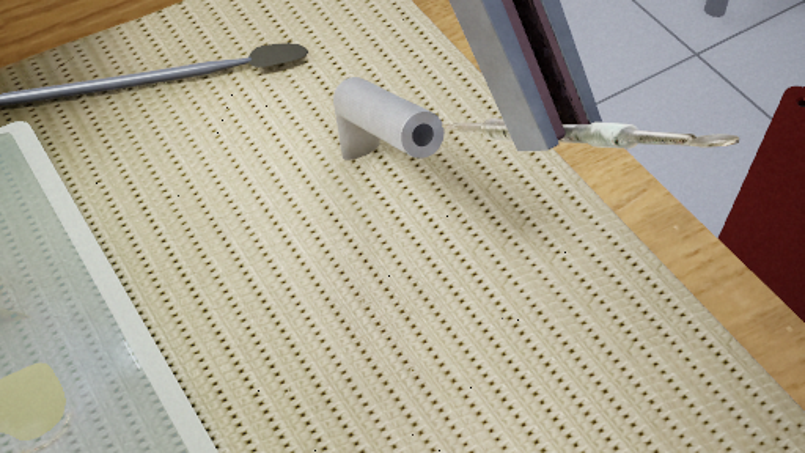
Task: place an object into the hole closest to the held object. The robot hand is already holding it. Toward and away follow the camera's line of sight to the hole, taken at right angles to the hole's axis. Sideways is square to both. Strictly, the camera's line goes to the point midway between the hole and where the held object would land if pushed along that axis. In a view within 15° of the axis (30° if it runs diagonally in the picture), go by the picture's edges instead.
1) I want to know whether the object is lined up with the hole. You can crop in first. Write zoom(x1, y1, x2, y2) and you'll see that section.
zoom(340, 30, 500, 190)
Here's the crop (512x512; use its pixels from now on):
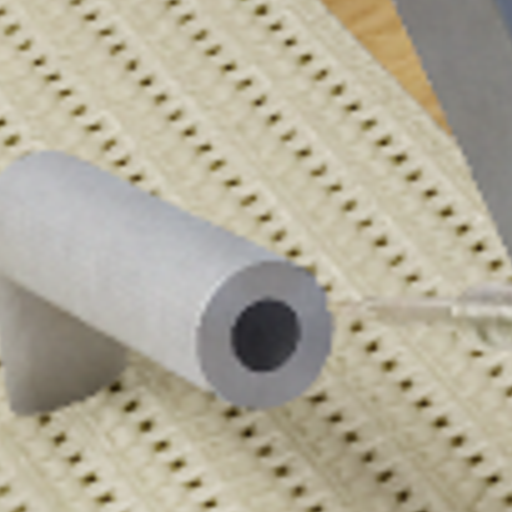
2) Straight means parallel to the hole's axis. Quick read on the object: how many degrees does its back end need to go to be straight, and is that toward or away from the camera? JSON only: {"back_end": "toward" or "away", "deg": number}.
{"back_end": "away", "deg": 9}
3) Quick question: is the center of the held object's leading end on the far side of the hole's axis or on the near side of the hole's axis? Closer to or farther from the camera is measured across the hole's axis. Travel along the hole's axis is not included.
near side
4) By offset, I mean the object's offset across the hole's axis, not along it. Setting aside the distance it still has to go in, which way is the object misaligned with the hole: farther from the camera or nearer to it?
Nearer
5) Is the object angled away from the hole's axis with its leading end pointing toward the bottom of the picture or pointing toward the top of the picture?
down
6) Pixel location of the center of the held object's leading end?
[329, 306]
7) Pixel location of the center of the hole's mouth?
[265, 335]
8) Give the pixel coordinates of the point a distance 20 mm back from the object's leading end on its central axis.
[405, 310]
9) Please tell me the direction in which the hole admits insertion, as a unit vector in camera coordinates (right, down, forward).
[-0.41, -0.28, 0.87]
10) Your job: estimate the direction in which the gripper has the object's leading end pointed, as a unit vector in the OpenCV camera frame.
[-0.34, -0.09, 0.94]
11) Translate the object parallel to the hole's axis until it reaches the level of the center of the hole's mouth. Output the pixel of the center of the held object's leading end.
[245, 265]
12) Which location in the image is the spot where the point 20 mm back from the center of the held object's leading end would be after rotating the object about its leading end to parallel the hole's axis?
[419, 351]
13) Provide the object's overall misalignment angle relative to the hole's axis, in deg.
12
